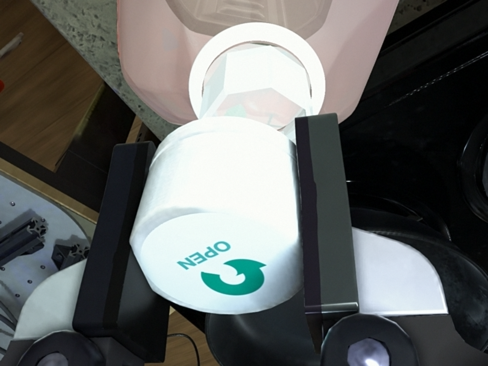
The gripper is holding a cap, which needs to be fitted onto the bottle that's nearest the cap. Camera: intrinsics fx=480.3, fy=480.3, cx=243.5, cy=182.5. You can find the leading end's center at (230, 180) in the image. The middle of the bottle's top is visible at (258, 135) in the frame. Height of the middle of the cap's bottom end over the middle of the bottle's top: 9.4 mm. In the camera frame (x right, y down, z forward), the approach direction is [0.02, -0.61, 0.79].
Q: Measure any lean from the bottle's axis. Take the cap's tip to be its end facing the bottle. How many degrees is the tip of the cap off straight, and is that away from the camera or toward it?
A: 4.3°, toward the camera
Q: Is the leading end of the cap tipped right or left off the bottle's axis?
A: right
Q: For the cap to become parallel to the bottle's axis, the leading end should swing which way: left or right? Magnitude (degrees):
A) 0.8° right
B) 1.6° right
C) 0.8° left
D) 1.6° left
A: D
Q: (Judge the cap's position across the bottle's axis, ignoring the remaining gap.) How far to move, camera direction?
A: 4.8 mm toward the camera.
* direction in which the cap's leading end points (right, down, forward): [0.05, -0.67, 0.74]
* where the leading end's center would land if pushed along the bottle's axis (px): (232, 153)
